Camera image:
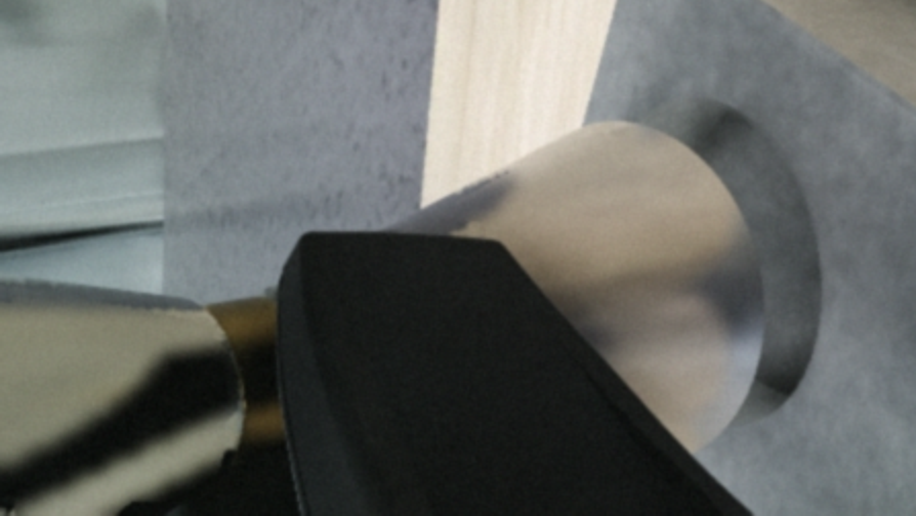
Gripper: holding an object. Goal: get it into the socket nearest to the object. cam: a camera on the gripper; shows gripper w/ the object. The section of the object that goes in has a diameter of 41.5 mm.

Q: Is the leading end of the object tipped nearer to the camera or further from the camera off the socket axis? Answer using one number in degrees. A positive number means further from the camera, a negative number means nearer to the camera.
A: 14

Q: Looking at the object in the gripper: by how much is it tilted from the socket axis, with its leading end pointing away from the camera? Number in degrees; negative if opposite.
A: 14

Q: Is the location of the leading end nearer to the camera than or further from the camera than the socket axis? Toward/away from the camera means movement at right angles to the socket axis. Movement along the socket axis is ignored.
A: nearer

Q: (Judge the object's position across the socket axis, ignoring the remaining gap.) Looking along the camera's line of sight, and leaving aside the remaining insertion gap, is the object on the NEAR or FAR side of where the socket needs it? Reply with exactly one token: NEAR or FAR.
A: NEAR

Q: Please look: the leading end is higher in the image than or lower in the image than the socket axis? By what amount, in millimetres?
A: lower, 1.9 mm

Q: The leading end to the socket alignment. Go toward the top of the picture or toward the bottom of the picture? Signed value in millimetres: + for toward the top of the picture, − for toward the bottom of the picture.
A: 1.9

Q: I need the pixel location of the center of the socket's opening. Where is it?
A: (700, 261)

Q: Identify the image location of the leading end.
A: (619, 292)

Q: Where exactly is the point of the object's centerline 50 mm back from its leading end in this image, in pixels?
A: (252, 376)

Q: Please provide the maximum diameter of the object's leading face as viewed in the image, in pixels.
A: 346 px

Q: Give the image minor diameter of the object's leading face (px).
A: 262 px

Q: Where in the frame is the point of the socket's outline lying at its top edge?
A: (668, 101)

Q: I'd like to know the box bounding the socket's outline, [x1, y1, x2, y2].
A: [603, 96, 821, 426]

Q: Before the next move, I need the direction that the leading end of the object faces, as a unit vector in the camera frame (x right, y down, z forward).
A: [0.61, -0.04, 0.79]

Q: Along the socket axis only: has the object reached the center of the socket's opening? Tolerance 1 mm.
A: no

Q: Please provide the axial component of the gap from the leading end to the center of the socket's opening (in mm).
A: 15.5 mm

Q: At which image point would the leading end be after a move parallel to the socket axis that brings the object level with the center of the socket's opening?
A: (715, 273)

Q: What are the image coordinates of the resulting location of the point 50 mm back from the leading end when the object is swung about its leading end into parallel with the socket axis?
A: (193, 379)
